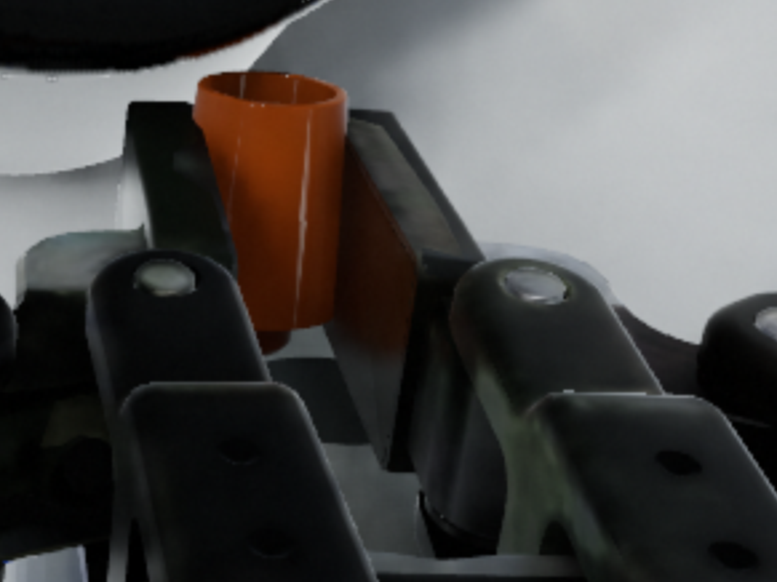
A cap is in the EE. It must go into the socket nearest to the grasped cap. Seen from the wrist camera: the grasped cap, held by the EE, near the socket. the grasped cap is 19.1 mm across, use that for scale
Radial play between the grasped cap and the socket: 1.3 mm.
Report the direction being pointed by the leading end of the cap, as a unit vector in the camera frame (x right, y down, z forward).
[-0.05, 0.95, 0.30]

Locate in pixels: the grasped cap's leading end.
[246, 344]

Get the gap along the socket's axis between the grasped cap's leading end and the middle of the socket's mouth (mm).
6.6

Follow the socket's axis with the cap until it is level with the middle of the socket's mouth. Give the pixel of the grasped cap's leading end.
[242, 399]

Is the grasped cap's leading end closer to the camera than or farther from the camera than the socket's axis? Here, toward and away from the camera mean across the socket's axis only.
Closer

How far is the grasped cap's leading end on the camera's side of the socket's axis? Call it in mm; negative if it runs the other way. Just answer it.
2.8

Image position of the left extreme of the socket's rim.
[230, 387]

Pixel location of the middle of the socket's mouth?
[329, 398]

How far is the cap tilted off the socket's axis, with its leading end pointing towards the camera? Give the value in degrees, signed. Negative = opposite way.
1

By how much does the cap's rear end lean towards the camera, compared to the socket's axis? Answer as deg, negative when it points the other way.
-1

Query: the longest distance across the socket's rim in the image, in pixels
202

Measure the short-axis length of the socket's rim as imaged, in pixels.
85

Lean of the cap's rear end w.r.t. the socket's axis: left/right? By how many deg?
1° right

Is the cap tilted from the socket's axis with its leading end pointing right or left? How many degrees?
1° left
